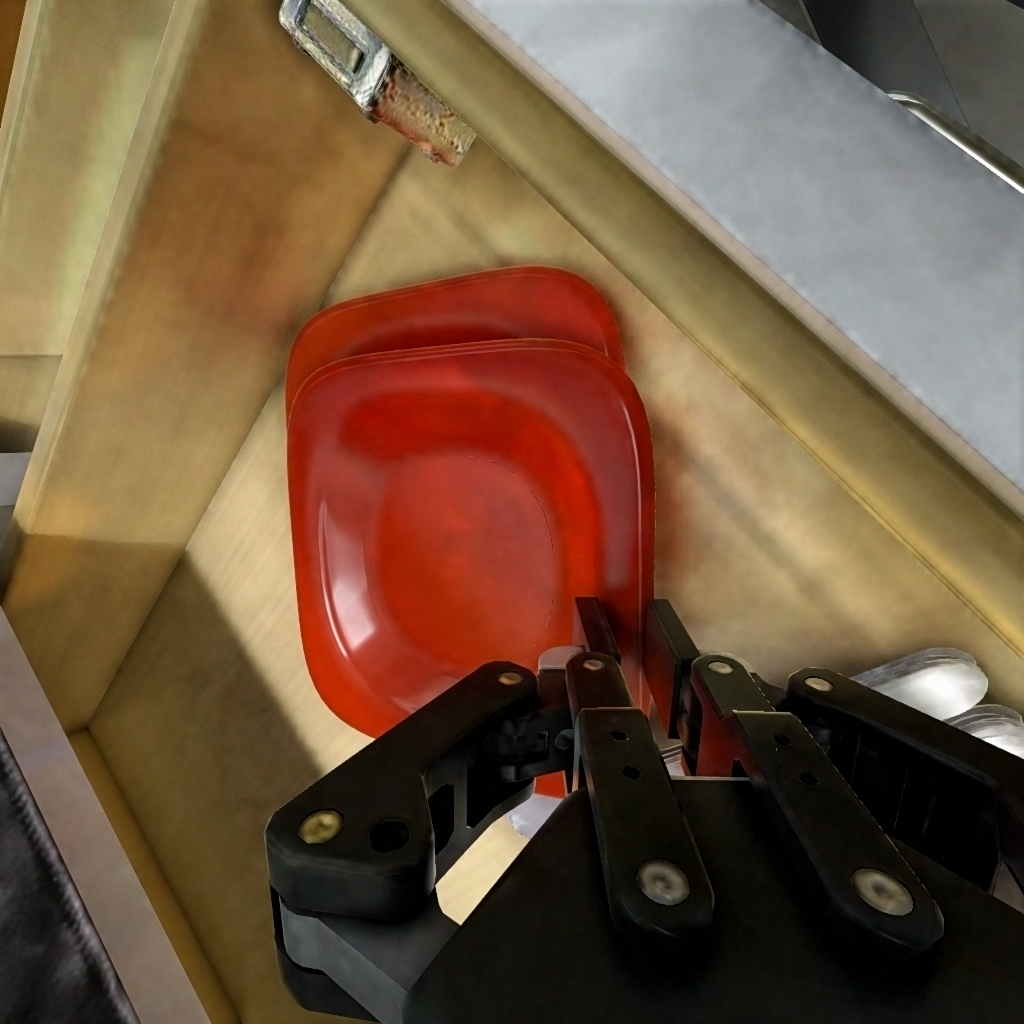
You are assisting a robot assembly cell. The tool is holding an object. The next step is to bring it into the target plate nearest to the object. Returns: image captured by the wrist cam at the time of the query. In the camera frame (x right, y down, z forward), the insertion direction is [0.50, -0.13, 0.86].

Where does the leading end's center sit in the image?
(459, 560)
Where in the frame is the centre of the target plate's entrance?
(424, 497)
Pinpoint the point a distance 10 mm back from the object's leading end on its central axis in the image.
(443, 566)
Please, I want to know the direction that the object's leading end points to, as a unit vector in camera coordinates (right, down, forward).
[0.49, -0.14, 0.86]
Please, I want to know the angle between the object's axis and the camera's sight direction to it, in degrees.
37.5
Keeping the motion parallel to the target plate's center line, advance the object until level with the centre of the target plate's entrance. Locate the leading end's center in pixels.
(463, 559)
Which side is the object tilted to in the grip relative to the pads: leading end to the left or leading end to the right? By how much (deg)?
28.6 degrees right
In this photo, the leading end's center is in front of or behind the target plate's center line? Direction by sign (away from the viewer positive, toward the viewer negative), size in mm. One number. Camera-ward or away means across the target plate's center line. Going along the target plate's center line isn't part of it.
-10.7
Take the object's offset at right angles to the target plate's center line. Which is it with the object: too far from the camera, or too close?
Too close to the camera, 10.7 mm.
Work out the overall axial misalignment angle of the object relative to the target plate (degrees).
0.7
